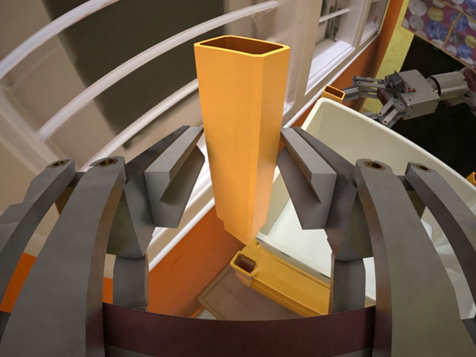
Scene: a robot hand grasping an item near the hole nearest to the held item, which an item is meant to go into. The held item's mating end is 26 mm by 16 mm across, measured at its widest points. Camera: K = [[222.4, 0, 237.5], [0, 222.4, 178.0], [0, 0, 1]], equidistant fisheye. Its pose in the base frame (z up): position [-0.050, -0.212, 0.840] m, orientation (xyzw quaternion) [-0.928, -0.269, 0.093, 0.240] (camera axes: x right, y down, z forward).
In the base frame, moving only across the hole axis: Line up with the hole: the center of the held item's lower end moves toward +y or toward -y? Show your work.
Move to the right ≈ 0.2 mm, along [0.84, 0.54, 0.00]
Move toward the bottom of the picture ≈ 7.4 mm, along [0.54, -0.84, 0.00]
y: 0.2 × 0.54 + 7.4 × -0.84 = -6.1 mm
Final answer: -y

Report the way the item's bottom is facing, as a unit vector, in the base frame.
[0.09, -0.19, -0.98]

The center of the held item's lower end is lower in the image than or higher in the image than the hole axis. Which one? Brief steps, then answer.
Bottom at (241, 230), hole at (244, 263)
Gap along the axis ≈ 149.0 mm
Pushed straight in, it lands at (244, 258)
Its miss has a component of 4.9 px toward the top of the picture
Scale that way ≈ 0.67 px/mm
Offset = 4.9 / 0.67 = 7.3 mm
Final answer: higher

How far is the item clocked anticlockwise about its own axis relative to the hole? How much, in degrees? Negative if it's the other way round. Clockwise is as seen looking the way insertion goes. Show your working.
Across its bottom, its midline runs from (229, 221) to (253, 239)
Matched to the hole, that would run from (228, 222) to (254, 237)
So it's rolled about 7° clockwise
Final answer: -7

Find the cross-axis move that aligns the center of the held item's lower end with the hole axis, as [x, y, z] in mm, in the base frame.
[4.2, -6.1, 0.0]

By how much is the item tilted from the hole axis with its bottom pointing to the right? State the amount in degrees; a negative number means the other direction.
-2

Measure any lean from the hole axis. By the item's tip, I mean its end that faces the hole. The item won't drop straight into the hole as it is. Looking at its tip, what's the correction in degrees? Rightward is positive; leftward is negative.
+2°

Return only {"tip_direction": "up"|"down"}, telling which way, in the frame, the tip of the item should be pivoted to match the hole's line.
{"tip_direction": "up"}

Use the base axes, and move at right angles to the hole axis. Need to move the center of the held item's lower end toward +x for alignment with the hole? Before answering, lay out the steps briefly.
Move to the right ≈ 0.2 mm, along [0.84, 0.54, 0.00]
Move toward the bottom of the picture ≈ 7.4 mm, along [0.54, -0.84, 0.00]
x: 0.2 × 0.84 + 7.4 × 0.54 = 4.2 mm
Final answer: yes
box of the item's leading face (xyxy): [222, 215, 259, 246]
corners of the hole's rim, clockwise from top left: (239, 253), (255, 263), (249, 273), (233, 263)
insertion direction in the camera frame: [0.04, 0.50, 0.87]
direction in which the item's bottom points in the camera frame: [0.01, 0.67, 0.75]
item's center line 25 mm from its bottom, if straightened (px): (240, 220)
